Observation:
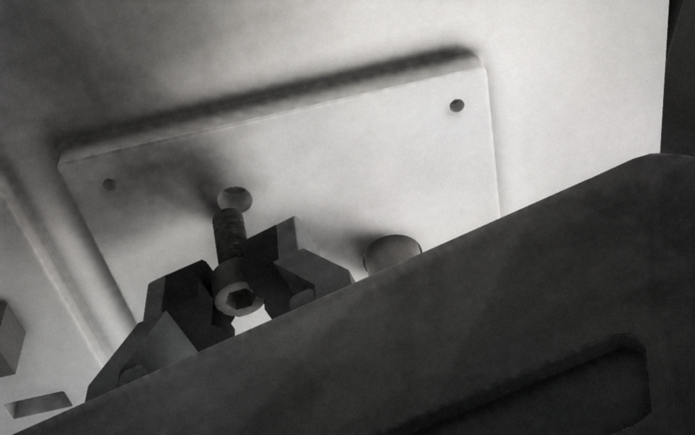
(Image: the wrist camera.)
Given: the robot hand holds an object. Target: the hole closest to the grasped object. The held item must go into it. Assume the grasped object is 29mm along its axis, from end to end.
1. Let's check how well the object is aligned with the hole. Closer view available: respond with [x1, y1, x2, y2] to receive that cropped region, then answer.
[140, 180, 280, 320]
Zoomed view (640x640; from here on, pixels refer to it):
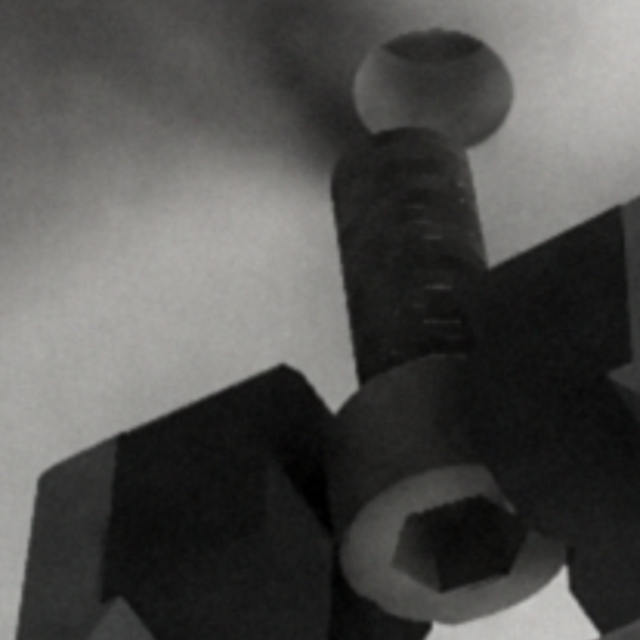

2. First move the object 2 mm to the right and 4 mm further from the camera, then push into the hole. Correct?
No. That move goes the wrong way. Tilt the object's tail end 5.9° to the left and 5.1° nearer to the camera, pivoting on its leading end. Move the object 2 mm to the right and 4 mm nearer to the camera. Then guide it straight in.

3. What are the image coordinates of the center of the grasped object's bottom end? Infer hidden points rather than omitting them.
(400, 176)

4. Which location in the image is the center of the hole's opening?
(433, 94)

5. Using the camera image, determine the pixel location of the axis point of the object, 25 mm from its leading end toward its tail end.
(451, 497)

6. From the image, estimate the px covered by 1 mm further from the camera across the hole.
13.8

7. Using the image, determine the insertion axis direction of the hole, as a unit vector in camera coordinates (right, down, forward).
[-0.12, -0.62, 0.78]

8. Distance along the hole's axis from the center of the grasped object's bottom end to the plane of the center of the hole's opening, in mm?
3 mm

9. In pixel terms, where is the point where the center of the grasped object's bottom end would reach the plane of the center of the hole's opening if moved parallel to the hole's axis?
(399, 146)

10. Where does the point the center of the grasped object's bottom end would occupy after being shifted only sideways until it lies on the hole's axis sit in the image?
(433, 123)

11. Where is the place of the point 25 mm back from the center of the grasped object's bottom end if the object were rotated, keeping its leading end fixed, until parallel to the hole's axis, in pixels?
(402, 471)
